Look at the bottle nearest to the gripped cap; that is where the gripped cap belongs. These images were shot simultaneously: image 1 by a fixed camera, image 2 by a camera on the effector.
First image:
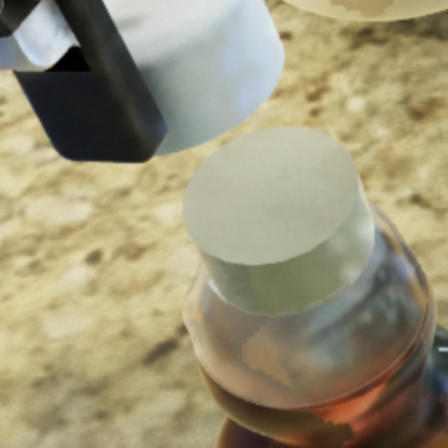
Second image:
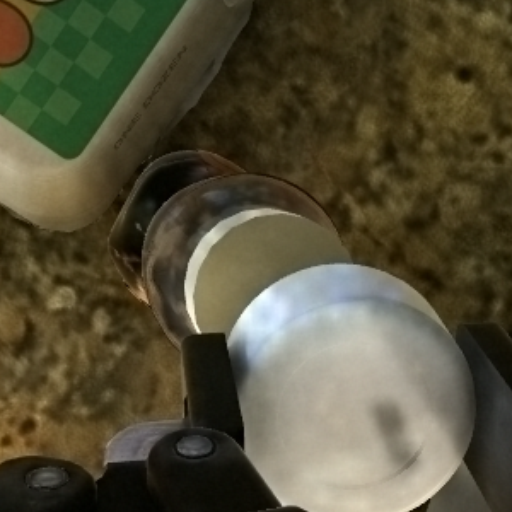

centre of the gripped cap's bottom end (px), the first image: (177, 84)
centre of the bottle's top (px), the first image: (269, 192)
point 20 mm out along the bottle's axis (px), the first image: (244, 124)
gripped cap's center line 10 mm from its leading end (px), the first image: (160, 42)
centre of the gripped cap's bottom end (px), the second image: (336, 375)
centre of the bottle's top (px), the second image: (276, 298)
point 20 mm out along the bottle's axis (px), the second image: (298, 315)
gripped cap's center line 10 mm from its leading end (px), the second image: (345, 396)
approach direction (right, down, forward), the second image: [-0.12, -0.13, 0.99]
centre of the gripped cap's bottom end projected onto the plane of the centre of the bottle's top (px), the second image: (295, 339)
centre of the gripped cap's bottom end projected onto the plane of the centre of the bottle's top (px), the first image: (221, 199)

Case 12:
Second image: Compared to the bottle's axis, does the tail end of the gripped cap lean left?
yes

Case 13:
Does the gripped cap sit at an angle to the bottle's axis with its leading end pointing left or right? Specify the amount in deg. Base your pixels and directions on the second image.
right, 6°

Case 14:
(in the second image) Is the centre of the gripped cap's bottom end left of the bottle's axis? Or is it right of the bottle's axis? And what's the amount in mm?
right, 4.0 mm

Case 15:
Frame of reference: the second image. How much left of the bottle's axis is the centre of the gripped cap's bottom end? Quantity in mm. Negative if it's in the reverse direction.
-4.0

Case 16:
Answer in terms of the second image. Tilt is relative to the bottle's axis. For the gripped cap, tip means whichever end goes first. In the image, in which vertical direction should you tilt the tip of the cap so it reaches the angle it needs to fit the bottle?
Down

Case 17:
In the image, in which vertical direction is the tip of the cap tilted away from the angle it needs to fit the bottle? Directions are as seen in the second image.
Up

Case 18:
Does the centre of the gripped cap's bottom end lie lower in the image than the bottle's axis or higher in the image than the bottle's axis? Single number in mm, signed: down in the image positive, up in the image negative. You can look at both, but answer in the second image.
8.7

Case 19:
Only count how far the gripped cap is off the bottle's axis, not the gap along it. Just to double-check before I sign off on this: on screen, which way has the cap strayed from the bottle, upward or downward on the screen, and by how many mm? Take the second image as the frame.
Downward, 8.7 mm
